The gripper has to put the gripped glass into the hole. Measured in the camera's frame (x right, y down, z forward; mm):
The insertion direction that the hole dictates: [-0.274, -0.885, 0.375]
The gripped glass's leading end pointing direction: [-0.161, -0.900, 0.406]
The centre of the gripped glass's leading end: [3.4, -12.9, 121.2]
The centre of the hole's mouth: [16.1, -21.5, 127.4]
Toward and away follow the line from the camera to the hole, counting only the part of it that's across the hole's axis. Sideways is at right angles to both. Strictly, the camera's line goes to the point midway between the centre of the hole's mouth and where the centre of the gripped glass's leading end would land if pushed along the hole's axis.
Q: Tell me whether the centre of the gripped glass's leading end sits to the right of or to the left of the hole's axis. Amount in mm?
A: left, 14.0 mm

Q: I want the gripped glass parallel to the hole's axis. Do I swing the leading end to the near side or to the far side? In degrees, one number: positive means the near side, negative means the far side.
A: 3

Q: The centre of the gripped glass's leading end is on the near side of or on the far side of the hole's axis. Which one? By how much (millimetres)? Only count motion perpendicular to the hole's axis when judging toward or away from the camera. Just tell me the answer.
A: near side, 5.9 mm

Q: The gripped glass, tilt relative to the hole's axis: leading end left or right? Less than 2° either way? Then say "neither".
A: right
